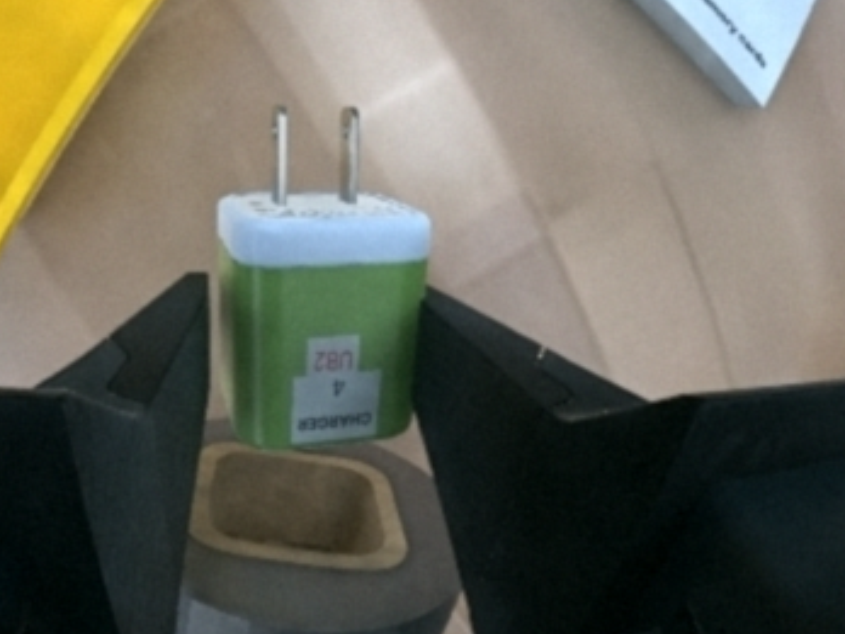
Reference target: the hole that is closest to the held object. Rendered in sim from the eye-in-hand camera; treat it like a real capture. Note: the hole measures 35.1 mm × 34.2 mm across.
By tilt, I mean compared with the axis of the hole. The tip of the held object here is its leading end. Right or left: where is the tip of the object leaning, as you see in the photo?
right
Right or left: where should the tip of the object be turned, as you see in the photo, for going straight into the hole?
left
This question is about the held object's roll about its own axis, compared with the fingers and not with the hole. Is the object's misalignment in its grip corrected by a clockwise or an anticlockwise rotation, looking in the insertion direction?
Clockwise
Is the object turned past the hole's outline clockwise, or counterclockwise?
counterclockwise
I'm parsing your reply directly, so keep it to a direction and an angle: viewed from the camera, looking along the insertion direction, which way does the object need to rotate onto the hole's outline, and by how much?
clockwise 13°
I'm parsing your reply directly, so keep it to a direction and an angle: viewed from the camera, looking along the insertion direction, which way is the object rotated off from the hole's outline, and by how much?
counterclockwise 13°
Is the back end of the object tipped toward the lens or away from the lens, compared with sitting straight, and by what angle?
Toward the lens, 4°
